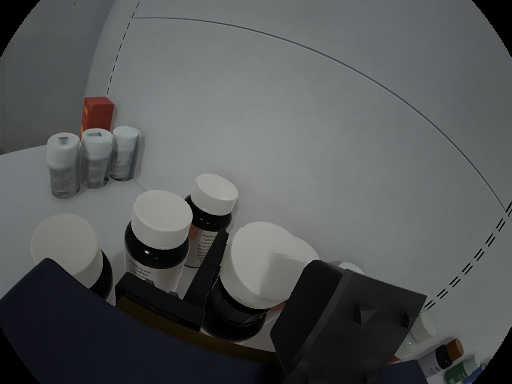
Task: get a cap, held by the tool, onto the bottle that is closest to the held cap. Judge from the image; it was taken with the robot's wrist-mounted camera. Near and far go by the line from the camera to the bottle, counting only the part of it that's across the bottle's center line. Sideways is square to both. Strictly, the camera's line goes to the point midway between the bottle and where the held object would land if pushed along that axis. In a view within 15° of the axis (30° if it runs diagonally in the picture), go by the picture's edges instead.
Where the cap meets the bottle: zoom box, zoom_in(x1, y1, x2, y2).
zoom_in(180, 210, 340, 370)
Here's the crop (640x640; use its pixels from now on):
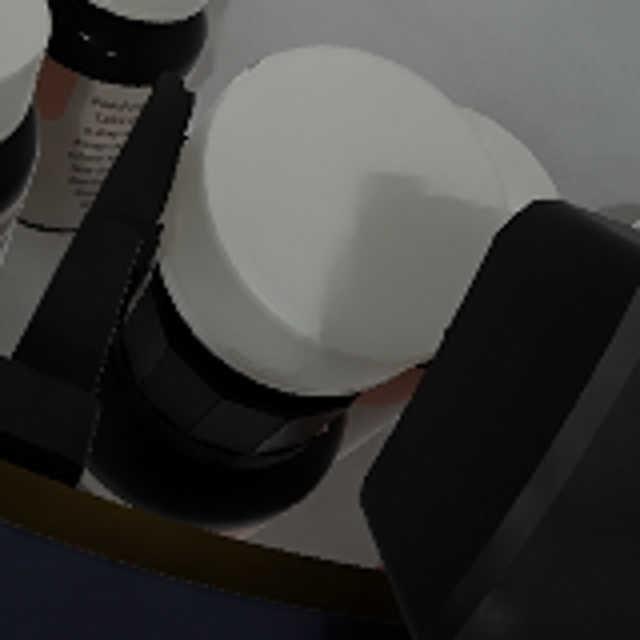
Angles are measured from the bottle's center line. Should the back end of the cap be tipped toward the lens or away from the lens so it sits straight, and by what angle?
Away from the lens, 13°
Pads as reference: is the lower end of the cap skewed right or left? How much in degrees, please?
left, 1°
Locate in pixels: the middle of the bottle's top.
x=273, y=304
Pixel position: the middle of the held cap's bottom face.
x=310, y=240
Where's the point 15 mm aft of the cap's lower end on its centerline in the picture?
x=357, y=202
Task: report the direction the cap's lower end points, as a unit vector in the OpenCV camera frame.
[-0.42, 0.64, 0.65]
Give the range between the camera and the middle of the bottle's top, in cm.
13.4 cm
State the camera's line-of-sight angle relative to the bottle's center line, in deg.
40°
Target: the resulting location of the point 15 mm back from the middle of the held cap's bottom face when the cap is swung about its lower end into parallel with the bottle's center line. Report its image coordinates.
x=358, y=179
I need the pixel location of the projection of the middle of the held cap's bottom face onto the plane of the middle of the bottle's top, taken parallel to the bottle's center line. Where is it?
x=264, y=297
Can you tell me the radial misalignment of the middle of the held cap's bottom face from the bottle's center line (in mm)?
2 mm
